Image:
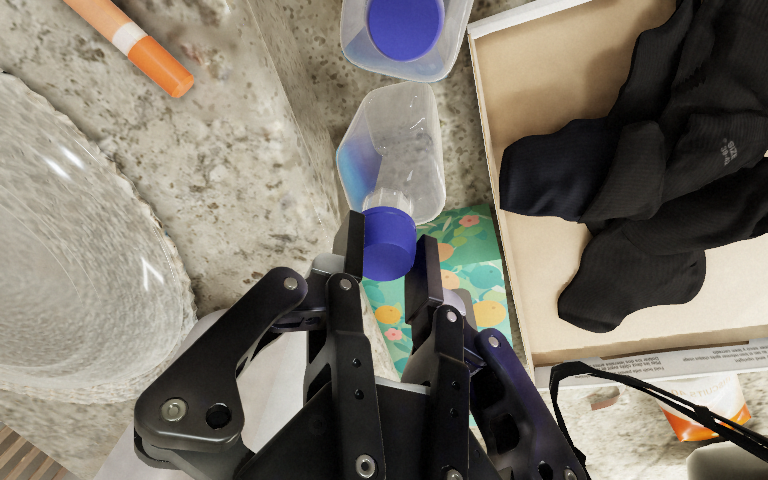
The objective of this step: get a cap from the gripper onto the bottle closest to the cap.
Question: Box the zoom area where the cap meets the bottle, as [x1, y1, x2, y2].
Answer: [320, 160, 440, 280]
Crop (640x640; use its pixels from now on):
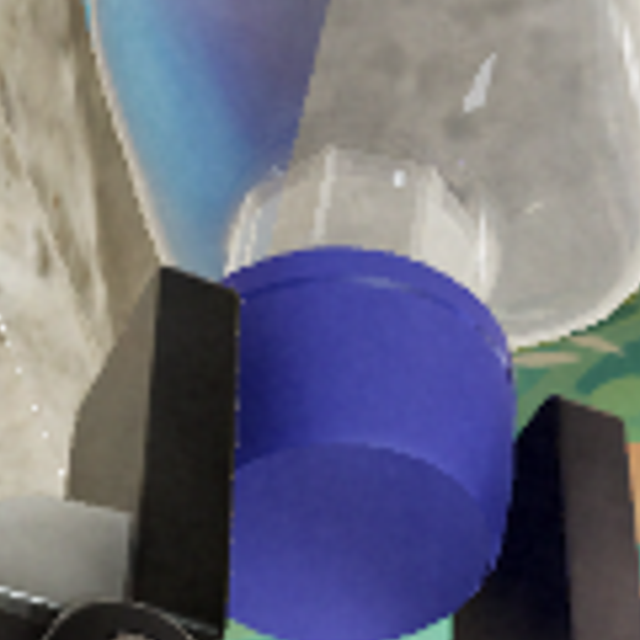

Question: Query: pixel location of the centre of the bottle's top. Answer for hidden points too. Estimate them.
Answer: [342, 353]

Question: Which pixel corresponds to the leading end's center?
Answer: [337, 375]

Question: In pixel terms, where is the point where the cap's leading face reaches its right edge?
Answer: [510, 391]

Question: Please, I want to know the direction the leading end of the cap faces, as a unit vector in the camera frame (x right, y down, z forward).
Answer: [-0.01, -0.69, 0.72]

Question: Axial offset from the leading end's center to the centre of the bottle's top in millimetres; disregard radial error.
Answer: 7.4 mm

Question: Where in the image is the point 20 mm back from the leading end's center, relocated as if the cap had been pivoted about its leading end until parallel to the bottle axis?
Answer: [314, 507]

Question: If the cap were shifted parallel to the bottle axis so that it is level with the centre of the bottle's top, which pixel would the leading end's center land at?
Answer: [344, 332]

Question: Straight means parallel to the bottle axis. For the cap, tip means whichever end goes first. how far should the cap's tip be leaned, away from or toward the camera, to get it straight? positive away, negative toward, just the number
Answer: +8°

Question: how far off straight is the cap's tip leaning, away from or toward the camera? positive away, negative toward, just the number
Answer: -8°

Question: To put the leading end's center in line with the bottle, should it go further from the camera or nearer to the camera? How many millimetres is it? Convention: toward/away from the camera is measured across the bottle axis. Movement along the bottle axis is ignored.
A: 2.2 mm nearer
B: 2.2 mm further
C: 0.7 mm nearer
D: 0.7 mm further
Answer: B

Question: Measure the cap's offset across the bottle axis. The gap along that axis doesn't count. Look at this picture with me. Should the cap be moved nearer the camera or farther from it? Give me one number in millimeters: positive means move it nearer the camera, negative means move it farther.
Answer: -2.2 mm
